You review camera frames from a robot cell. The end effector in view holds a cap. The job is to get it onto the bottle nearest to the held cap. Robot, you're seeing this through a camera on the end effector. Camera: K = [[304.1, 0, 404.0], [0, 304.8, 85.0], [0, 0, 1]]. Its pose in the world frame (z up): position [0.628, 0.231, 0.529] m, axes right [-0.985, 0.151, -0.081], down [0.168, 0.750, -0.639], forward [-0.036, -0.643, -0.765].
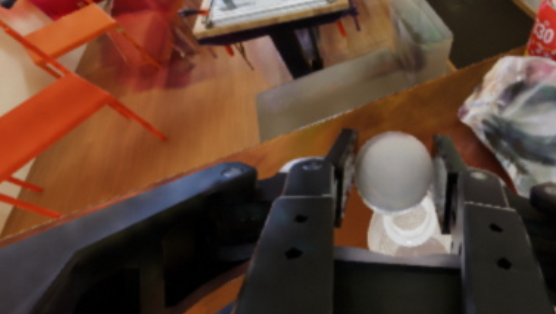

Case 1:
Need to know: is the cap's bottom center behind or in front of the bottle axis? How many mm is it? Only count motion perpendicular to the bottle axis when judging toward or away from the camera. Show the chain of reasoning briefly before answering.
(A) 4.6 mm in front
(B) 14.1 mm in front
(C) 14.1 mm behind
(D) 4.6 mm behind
Bottom at (393, 176), bottle at (408, 209)
Gap along the axis ≈ 57.8 mm
Pushed straight on, it lands at (404, 219)
Its miss has a component of 8.5 px toward the viewer
Scale that way ≈ 1.84 px/mm
Offset = 8.5 / 1.84 = 4.6 mm
=> A

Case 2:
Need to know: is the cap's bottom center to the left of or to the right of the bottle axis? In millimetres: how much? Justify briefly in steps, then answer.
Bottom at (393, 176), bottle at (408, 209)
Gap along the axis ≈ 57.8 mm
Pushed straight on, it lands at (404, 219)
Its miss has a component of 5.7 px to the left
Scale that way ≈ 1.79 px/mm
Offset = 5.7 / 1.79 = 3.2 mm
=> left, 3.2 mm

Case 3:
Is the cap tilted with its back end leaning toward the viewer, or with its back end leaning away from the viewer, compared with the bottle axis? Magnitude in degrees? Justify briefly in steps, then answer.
Bottom at (393, 176)
10 mm back along its center line: (393, 171)
If it were straight, that would be at (390, 165)
The difference has a component of 6.1 px toward the viewer
At about 2.43 px/mm, that's 6.1 / 2.43 = 2.5 mm
Its back end leans asin(2.5 / 10) = 14° that way, so its bottom points away from the viewer
=> toward, 14°

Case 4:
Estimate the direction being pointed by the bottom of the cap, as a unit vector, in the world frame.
[0.09, -0.24, -0.97]

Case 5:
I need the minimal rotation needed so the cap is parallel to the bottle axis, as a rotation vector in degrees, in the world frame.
[14, 5, 0]

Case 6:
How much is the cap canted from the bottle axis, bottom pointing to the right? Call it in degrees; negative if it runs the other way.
-4

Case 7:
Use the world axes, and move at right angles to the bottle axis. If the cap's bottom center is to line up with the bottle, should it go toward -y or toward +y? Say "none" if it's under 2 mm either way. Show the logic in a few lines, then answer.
Move to the right ≈ 3.2 mm, along [-1.00, -0.09, 0.00]
Move away from the viewer ≈ 4.6 mm, along [0.09, -1.00, 0.00]
y: 3.2 × -0.09 + 4.6 × -1.0 = -4.9 mm
=> -y

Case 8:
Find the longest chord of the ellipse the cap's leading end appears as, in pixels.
76 px

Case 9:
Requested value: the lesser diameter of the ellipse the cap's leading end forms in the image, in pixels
74 px

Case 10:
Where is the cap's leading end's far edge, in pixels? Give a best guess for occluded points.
(385, 141)

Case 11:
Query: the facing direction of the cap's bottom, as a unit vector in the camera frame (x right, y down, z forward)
[-0.05, 0.45, 0.89]

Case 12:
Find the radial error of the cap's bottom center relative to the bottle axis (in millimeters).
5.6 mm
